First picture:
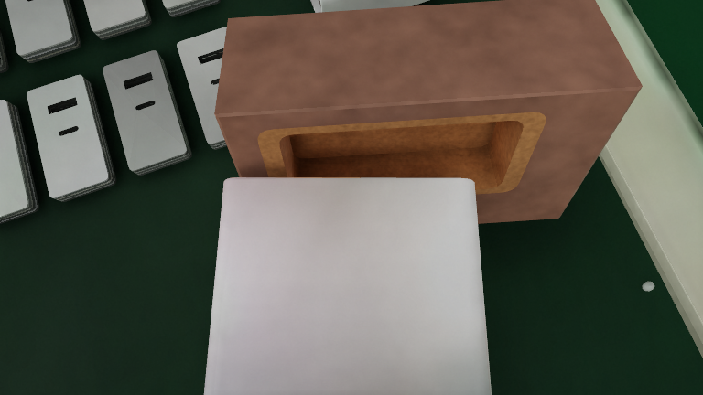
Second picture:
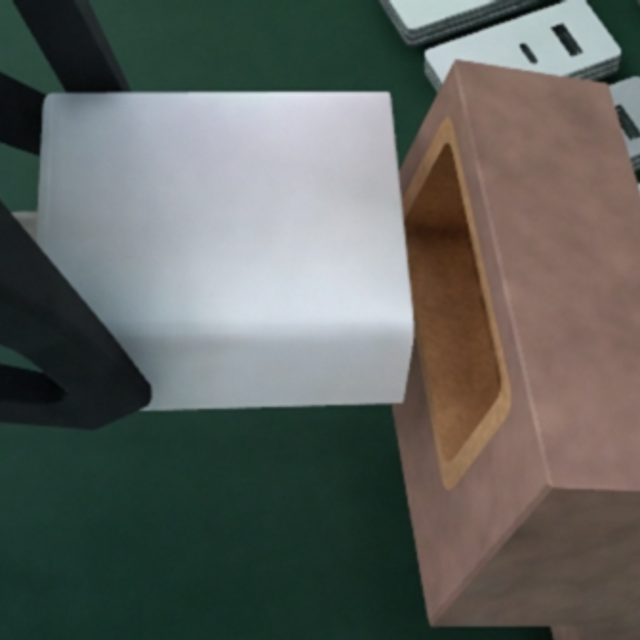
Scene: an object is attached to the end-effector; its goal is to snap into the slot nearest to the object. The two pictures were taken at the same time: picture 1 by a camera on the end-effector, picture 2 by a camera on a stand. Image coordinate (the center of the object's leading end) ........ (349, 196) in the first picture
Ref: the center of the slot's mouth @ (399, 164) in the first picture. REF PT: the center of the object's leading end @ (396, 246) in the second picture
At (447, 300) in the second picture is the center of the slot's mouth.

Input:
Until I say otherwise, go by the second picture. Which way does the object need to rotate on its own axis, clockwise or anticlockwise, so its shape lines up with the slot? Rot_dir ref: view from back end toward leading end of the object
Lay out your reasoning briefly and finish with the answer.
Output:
Across its leading end, its midline runs from (384, 132) to (408, 372)
Matched to the slot, that would run from (384, 135) to (408, 370)
So it's rolled about 2° clockwise
Answer: Anticlockwise

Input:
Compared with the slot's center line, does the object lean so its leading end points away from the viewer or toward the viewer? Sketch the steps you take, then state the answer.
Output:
If it were straight, the object would be seen about 70° from end-on
It's seen about 84° from end-on
Its back end leans 84 - 70 = 14° away from the viewer, so its leading end points toward the viewer
Answer: Toward

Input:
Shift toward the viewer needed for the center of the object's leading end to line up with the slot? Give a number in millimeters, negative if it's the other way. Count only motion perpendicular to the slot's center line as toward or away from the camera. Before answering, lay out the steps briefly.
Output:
The second picture: leading end at (396, 246), slot at (447, 300)
The first picture: leading end at (349, 196), slot at (399, 164)
Let g be the gap along the axis, d the offset away from the second picture's camera, and s the offset downward in the second picture
s ≈ -8.8 mm
In the second picture it looks 10.2 mm out along the axis: 0.92 g + 0.39 d + 0.01 s = 10.2
In the first picture it looks -12.4 mm across the axis (right is positive): -0.72 d + 0.69 s = -12.4
Solving: g = 7.5 mm, d = 8.8 mm
Answer: 8.8
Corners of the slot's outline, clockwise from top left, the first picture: (276, 135), (527, 119), (500, 188), (293, 201)
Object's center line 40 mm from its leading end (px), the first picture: (348, 379)
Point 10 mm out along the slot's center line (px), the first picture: (403, 199)
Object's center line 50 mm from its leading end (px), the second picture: (116, 251)
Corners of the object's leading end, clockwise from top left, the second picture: (389, 84), (415, 331), (402, 409), (380, 176)
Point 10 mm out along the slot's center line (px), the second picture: (395, 296)
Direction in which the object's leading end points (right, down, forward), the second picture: [0.99, -0.03, 0.12]
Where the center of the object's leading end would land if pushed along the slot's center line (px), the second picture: (433, 250)
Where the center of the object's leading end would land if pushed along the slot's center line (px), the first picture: (347, 171)

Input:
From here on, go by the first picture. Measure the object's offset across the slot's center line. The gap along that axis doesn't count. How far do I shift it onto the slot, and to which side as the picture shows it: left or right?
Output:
12.4 mm to the right

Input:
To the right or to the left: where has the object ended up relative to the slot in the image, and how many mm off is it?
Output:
To the left, 12.4 mm
